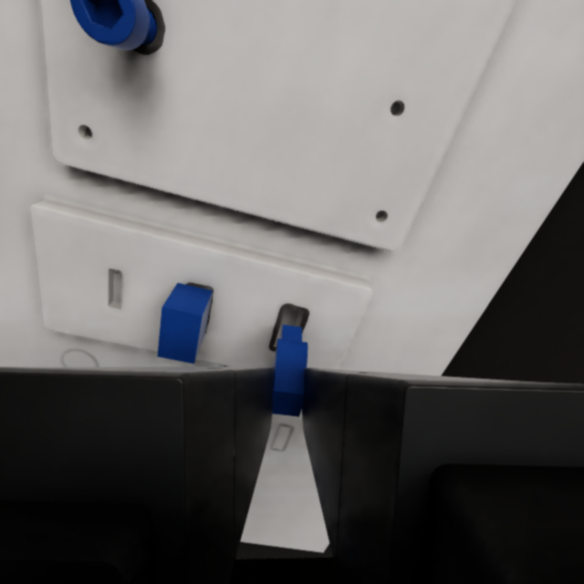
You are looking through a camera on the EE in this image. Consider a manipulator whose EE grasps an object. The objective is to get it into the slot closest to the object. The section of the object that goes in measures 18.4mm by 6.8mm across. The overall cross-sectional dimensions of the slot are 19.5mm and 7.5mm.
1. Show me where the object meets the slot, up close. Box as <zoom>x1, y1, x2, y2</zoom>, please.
<zoom>210, 250, 360, 400</zoom>
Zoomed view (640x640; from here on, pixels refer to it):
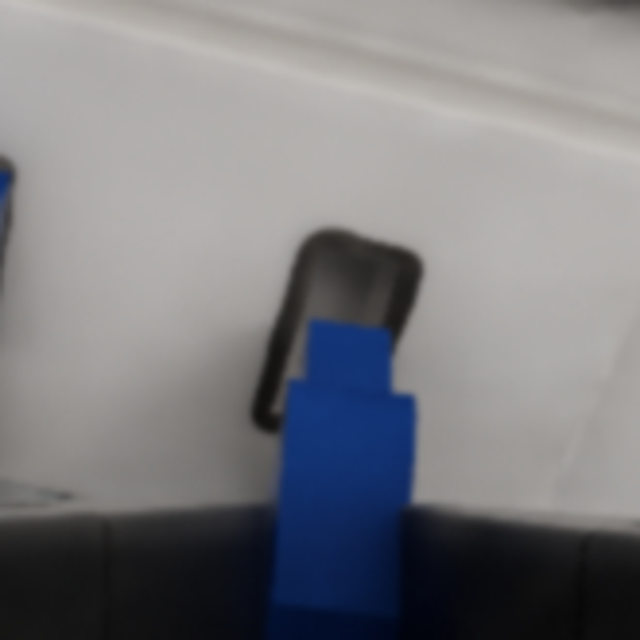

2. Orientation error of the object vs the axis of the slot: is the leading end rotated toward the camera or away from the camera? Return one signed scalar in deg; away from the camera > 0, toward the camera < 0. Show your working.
If it were straight, the object would be seen about 39° from end-on
It's seen about 40° from end-on
Its rear end leans 40 - 39 = 1° away from the camera, so its leading end points toward the camera
Answer: -1

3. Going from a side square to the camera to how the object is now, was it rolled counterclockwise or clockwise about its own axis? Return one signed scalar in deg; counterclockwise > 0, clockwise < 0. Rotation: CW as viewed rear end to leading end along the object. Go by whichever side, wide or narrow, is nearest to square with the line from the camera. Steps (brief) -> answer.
Across its leading end, its midline runs from (292, 405) to (370, 415)
Square to the camera, that would run from (292, 409) to (371, 411)
So it's rolled about 8° clockwise
Answer: -8

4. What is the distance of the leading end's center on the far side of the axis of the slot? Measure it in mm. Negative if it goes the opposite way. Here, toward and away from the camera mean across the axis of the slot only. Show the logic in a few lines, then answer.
Leading end at (331, 410), slot at (334, 344)
Gap along the axis ≈ 8.7 mm
Pushed straight in, it lands at (332, 349)
Its miss has a component of 5.1 px away from the camera
Scale that way ≈ 9.0 px/mm
Offset = 5.1 / 9.0 = 0.6 mm
Answer: 0.6

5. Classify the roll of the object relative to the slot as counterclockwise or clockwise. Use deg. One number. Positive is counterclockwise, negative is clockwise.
6

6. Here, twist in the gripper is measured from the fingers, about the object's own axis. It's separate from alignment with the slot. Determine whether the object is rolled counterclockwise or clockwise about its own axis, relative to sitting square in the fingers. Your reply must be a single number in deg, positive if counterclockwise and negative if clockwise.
-8
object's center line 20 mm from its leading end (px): (328, 588)
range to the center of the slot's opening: 12.9 cm
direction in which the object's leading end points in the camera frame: [0.00, -0.51, 0.86]
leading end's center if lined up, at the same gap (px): (334, 405)
